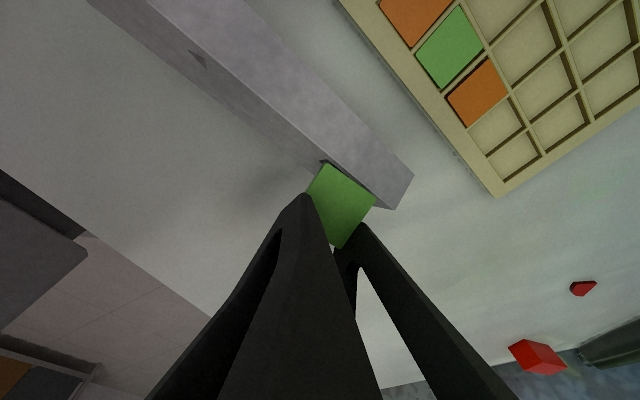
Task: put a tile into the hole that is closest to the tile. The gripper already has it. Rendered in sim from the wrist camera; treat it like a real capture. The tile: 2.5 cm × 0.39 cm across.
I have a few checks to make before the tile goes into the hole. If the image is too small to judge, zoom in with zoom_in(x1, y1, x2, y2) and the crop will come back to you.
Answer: zoom_in(260, 100, 420, 260)
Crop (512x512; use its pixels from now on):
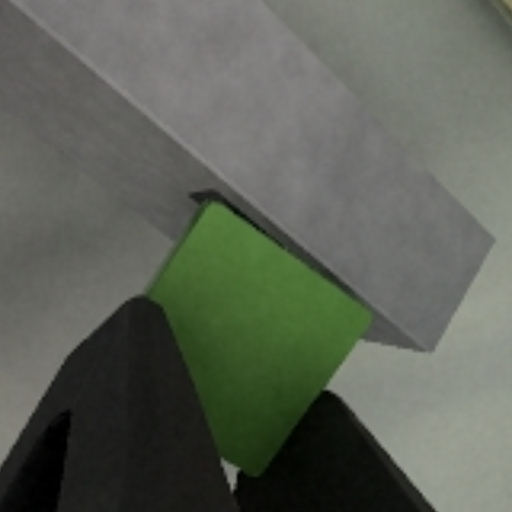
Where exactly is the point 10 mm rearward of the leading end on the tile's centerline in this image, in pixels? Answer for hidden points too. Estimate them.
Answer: (245, 326)
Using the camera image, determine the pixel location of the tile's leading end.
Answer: (293, 256)
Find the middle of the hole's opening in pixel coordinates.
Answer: (282, 259)
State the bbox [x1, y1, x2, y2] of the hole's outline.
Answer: [185, 188, 374, 321]
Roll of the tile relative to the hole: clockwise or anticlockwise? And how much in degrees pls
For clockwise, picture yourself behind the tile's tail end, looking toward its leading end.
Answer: anticlockwise, 6.5°
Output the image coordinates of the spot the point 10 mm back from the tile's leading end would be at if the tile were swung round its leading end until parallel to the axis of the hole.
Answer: (250, 327)
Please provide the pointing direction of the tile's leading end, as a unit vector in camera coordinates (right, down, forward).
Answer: [0.56, -0.82, -0.08]
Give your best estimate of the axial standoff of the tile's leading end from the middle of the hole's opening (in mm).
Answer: 1.9 mm
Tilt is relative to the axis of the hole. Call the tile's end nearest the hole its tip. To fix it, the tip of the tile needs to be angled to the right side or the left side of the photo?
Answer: It needs to be angled to the left side.
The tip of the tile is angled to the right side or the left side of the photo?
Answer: It is angled to the right side.
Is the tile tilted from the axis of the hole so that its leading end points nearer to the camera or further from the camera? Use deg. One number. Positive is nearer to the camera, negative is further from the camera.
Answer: +12.7
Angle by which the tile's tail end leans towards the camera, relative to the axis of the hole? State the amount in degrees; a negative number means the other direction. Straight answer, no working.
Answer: -12.7
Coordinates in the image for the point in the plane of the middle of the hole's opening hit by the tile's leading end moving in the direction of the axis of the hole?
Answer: (301, 243)
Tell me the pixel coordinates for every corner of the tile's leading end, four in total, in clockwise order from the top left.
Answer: (205, 195), (212, 197), (377, 315), (363, 308)
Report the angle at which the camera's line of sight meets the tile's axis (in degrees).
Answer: 85.4°
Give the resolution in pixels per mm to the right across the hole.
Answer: 7.6
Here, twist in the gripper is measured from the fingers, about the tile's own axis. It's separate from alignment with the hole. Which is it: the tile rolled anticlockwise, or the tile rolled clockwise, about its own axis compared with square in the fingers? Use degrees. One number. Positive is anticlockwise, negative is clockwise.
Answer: +9.3
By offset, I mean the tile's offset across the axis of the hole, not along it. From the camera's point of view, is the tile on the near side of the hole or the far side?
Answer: The near side.
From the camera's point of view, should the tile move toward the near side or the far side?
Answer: Toward the far side.
